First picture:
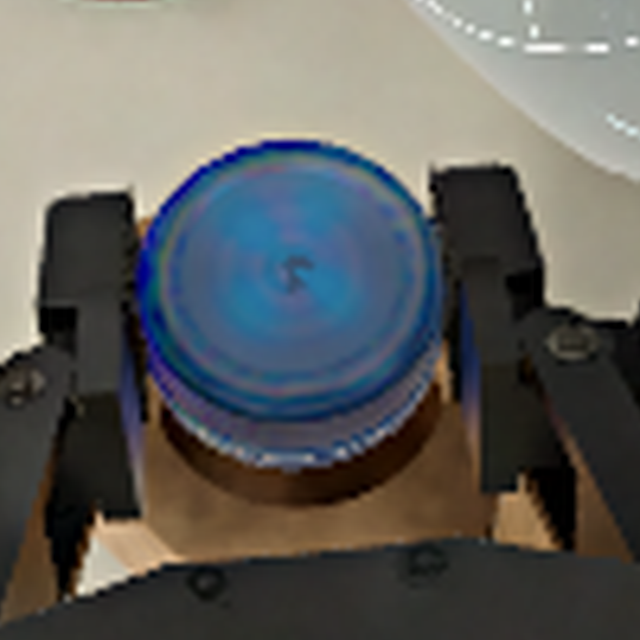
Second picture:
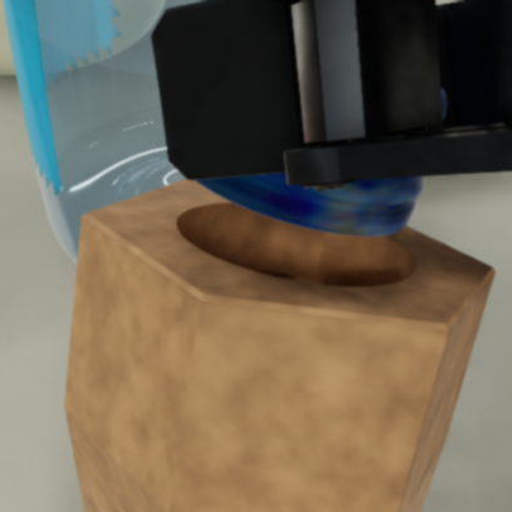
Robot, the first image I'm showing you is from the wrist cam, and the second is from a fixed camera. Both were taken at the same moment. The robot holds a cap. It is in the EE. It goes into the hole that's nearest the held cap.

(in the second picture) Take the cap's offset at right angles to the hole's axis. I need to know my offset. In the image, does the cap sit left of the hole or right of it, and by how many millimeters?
Left of it, 1.8 mm
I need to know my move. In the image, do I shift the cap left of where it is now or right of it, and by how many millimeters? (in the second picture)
Right of it, 1.8 mm
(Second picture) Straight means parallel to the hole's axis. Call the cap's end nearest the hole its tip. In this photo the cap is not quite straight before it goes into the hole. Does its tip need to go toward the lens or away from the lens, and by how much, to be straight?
Toward the lens, 2.4°
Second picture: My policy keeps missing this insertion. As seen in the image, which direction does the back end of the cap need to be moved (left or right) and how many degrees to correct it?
Left, 5.8 degrees
